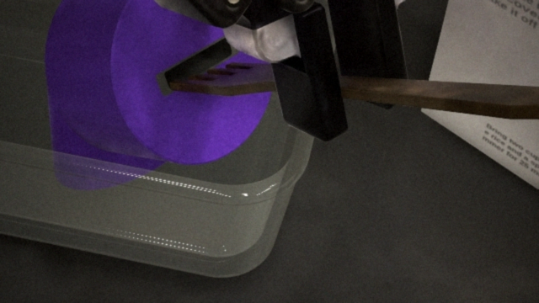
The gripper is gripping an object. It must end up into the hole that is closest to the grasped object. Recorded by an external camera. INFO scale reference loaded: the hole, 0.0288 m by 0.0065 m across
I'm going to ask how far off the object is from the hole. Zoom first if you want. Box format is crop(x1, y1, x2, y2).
crop(110, 0, 350, 240)
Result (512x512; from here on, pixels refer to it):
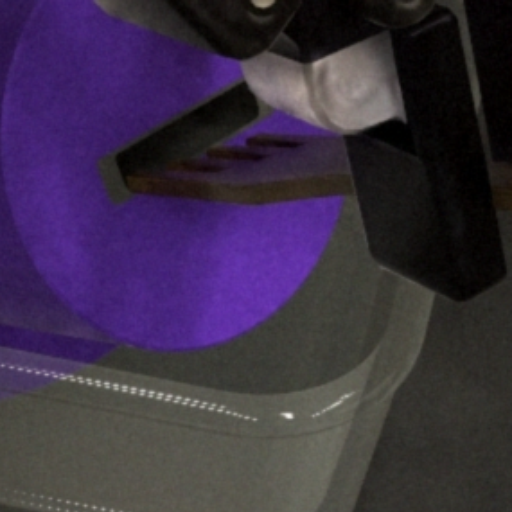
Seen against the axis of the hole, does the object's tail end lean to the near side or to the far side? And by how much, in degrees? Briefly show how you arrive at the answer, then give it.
Leading end at (195, 162)
30 mm back along its center line: (285, 169)
If it were straight, that would be at (318, 170)
The difference has a component of 30.6 px to the near side
At about 5.28 px/mm, that's 30.6 / 5.28 = 5.8 mm
Its tail end leans asin(5.8 / 30) = 11° that way, so its leading end points to the far side
Answer: Near side, 11°
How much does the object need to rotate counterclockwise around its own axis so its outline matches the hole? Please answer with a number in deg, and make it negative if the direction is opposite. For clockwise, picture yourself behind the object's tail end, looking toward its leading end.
10
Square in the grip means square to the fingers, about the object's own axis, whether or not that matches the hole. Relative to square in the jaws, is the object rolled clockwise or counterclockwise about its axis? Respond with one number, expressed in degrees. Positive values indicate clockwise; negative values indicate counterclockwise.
8
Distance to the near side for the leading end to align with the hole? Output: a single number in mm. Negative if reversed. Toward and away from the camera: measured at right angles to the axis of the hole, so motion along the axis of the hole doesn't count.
-0.5
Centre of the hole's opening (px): (189, 135)
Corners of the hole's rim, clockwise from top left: (113, 156), (248, 78), (261, 115), (128, 194)
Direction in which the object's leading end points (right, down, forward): [-0.49, -0.09, 0.87]
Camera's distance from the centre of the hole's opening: 36.9 cm
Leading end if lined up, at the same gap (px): (199, 135)
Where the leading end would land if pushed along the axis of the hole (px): (185, 161)
